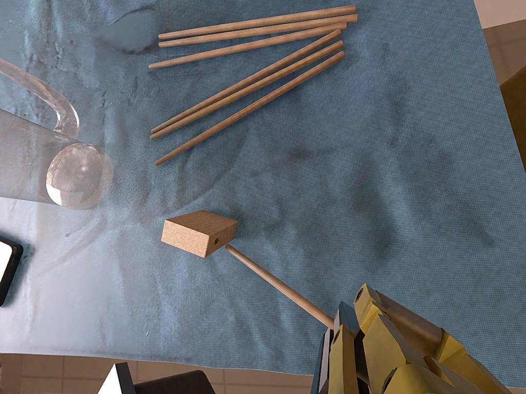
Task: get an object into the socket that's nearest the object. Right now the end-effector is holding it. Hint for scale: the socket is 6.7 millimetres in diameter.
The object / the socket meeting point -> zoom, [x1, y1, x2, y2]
[180, 190, 280, 290]
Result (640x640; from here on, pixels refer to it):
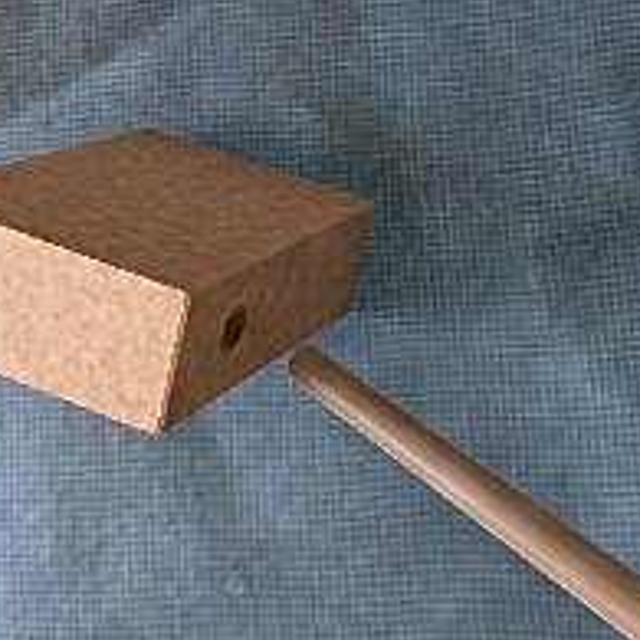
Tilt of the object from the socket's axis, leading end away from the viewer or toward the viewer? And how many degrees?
Away, 11 deg
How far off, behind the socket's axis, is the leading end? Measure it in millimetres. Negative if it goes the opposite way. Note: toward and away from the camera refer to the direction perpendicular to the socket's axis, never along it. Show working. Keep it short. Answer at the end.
Leading end at (298, 358), socket at (234, 329)
Gap along the axis ≈ 6.7 mm
Pushed straight in, it lands at (254, 342)
Its miss has a component of 23.7 px away from the viewer
Scale that way ≈ 2.74 px/mm
Offset = 23.7 / 2.74 = 8.6 mm
=> +8.6
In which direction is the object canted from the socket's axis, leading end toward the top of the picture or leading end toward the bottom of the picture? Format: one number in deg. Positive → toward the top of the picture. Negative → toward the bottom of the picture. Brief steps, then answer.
Leading end at (298, 358)
30 mm back along its center line: (466, 482)
If it were straight, that would be at (504, 433)
The difference has a component of 57.4 px toward the bottom of the picture
At about 8.12 px/mm, that's 57.4 / 8.12 = 7.1 mm
Its rear end leans asin(7.1 / 30) = 14° that way, so its leading end points toward the top of the picture
=> +14
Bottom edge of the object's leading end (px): (287, 374)
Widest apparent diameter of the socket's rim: 52 px
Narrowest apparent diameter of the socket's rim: 19 px
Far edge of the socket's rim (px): (242, 332)
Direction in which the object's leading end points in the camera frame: [-0.78, -0.42, 0.47]
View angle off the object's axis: 61 deg
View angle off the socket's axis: 68 deg
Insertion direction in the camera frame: [-0.93, -0.27, 0.25]
